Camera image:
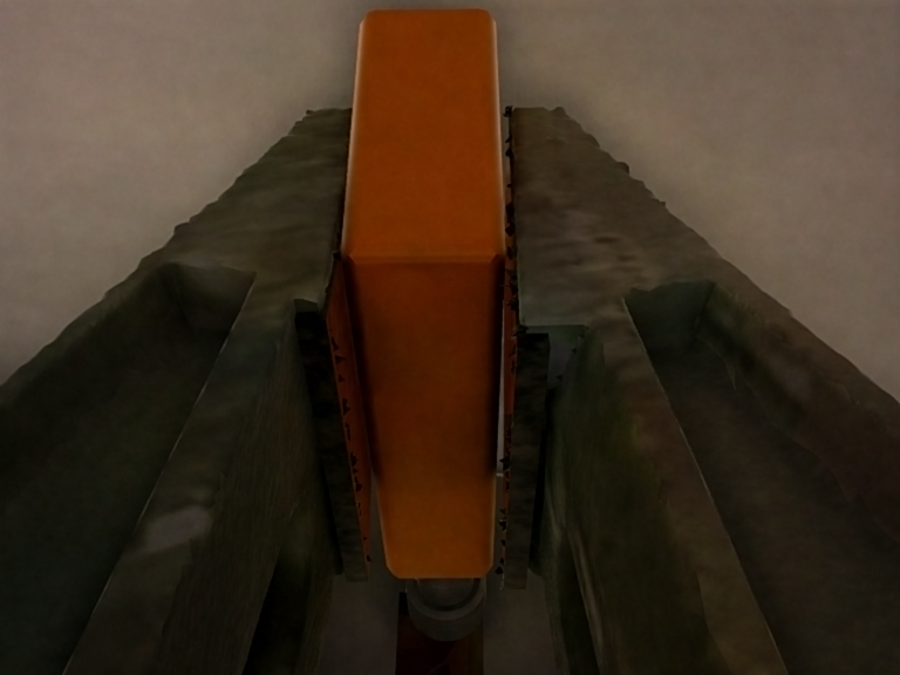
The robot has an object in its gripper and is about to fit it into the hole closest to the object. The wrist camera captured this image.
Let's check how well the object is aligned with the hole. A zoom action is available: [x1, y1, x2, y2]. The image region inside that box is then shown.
[340, 375, 640, 675]
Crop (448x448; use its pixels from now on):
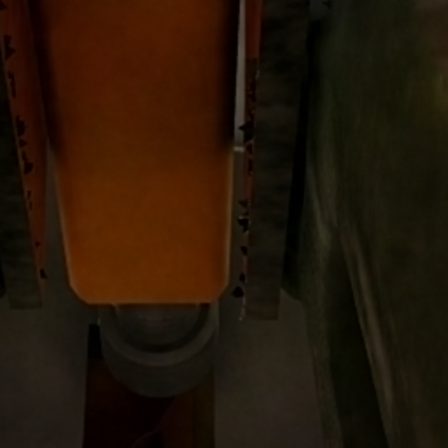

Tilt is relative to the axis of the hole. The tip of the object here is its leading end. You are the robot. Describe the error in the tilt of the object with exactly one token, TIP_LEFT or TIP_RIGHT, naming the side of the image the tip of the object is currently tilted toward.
TIP_RIGHT

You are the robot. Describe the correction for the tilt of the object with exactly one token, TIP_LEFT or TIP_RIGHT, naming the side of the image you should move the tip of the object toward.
TIP_LEFT

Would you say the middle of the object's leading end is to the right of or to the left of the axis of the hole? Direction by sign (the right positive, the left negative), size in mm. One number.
-1

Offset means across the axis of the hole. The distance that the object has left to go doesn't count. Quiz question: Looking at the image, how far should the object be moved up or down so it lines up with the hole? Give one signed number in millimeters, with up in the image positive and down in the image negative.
-2 mm

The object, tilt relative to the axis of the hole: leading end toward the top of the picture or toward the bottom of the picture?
up
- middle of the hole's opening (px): (150, 394)
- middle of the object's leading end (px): (159, 344)
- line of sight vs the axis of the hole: 26.4°
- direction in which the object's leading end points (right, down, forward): [0.01, 0.60, 0.80]
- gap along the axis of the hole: 4 mm
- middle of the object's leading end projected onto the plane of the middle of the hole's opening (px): (143, 370)
